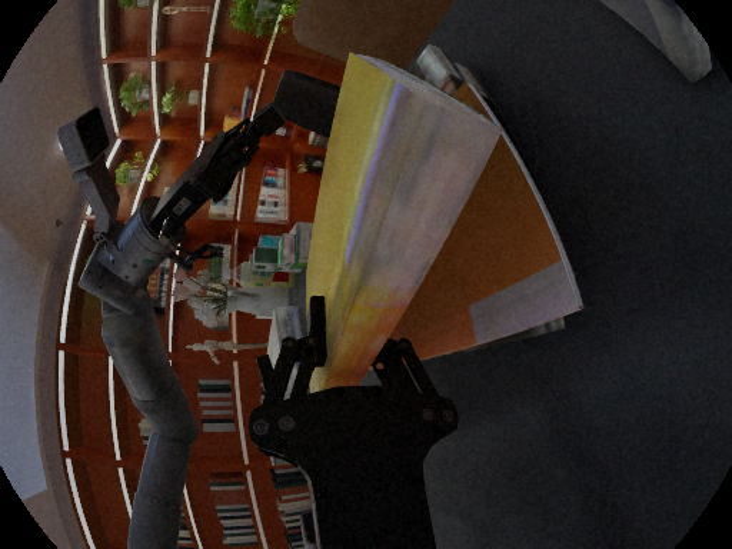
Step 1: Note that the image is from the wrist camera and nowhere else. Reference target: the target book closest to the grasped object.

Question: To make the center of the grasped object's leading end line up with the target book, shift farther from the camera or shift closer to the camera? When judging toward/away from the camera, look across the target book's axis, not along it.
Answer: farther
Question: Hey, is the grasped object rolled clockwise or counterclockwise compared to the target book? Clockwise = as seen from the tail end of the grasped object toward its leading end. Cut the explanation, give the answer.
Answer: counterclockwise
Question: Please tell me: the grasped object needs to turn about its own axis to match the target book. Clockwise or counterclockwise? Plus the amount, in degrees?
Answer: clockwise, 19°
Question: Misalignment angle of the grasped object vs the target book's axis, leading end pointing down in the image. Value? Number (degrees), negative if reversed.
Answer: 0
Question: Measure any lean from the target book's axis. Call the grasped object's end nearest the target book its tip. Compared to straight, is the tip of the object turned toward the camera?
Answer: Yes
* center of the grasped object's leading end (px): (356, 248)
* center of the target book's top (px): (405, 255)
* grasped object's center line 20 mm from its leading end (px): (324, 245)
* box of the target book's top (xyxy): [342, 80, 579, 373]
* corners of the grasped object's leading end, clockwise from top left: (380, 58), (506, 131), (338, 416), (325, 273)
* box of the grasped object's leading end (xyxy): [325, 58, 506, 416]
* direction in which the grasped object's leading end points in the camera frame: [0.96, 0.06, 0.28]
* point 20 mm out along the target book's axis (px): (381, 253)
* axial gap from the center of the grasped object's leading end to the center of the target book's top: 46.1 mm
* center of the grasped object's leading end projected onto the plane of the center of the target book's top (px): (417, 253)
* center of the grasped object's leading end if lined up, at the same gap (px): (347, 251)
